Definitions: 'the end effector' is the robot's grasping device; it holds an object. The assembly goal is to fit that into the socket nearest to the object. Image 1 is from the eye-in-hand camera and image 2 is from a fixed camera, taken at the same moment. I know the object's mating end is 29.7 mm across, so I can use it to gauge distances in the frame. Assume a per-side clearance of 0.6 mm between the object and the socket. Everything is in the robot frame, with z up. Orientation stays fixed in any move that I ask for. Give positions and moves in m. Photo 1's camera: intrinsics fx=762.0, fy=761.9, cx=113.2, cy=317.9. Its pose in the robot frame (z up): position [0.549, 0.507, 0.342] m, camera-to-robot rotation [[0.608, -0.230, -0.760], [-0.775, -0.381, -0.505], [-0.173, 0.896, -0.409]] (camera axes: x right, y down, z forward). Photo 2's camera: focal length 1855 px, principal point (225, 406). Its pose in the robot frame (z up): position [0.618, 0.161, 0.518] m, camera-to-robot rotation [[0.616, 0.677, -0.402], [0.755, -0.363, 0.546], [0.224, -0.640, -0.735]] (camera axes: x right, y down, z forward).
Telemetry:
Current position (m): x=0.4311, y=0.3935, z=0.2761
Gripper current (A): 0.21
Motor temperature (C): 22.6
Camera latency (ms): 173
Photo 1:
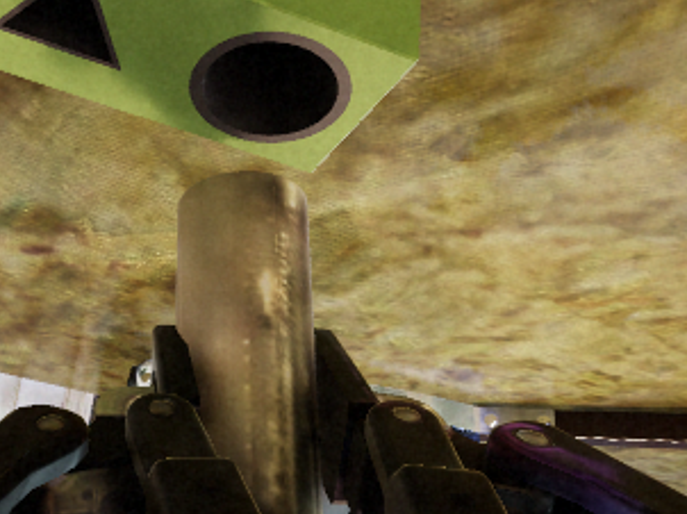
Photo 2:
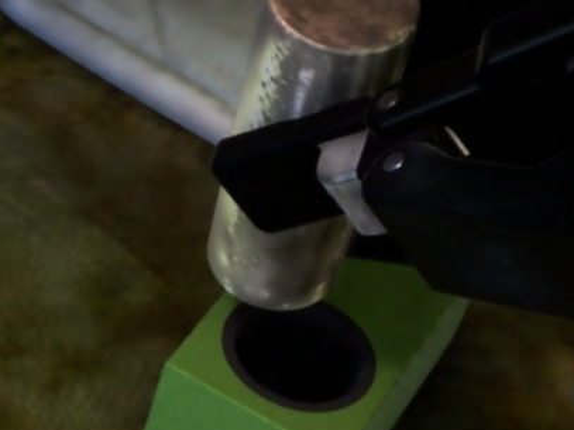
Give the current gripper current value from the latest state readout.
0.21 A

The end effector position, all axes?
x=0.4311, y=0.3935, z=0.2761
